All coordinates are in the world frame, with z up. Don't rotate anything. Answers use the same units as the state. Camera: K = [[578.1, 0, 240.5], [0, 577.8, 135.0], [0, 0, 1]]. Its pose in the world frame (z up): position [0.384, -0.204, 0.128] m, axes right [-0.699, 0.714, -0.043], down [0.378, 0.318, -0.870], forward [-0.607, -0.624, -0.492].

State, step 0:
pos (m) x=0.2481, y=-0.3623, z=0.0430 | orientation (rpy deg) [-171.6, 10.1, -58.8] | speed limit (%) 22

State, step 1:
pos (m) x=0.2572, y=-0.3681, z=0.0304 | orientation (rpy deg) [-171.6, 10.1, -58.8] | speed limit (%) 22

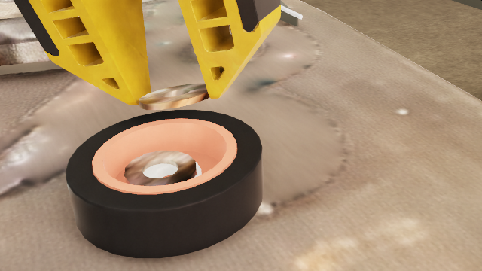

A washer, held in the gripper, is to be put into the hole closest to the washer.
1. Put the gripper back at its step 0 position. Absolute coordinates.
x=0.2481, y=-0.3623, z=0.0430
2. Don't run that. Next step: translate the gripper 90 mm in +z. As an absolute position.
x=0.2572, y=-0.3681, z=0.1204
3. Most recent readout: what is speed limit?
22%
